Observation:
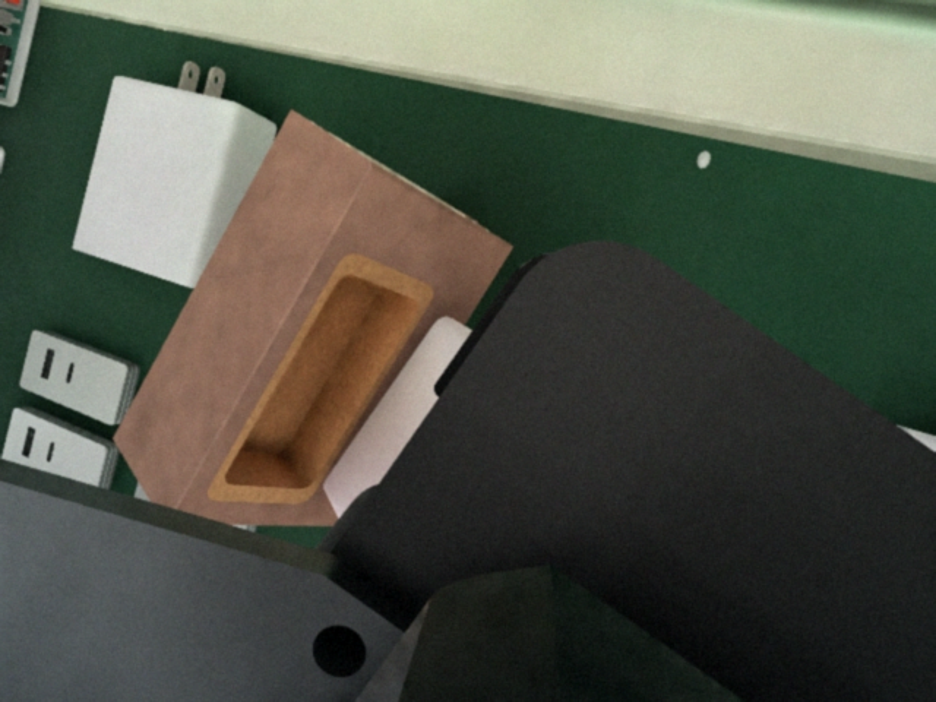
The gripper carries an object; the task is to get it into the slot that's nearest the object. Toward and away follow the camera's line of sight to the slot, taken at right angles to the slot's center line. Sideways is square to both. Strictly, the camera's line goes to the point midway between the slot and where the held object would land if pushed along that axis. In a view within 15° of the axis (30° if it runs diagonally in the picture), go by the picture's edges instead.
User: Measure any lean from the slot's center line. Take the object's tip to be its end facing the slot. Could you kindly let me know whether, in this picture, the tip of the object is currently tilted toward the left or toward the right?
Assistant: The tip is tilted toward the right.
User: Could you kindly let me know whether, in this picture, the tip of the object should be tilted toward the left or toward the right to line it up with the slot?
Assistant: The tip should be tilted toward the left.
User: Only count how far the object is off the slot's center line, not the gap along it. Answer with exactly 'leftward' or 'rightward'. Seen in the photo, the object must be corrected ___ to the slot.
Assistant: leftward
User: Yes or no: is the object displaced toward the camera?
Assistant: No
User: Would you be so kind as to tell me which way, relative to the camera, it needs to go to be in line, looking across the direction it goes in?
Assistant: Toward the camera
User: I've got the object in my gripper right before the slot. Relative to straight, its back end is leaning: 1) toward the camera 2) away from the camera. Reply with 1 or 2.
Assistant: 1
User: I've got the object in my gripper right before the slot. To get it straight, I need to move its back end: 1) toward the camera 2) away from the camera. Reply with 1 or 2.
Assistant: 2
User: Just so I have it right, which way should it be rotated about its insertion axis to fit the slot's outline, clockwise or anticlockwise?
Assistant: Anticlockwise
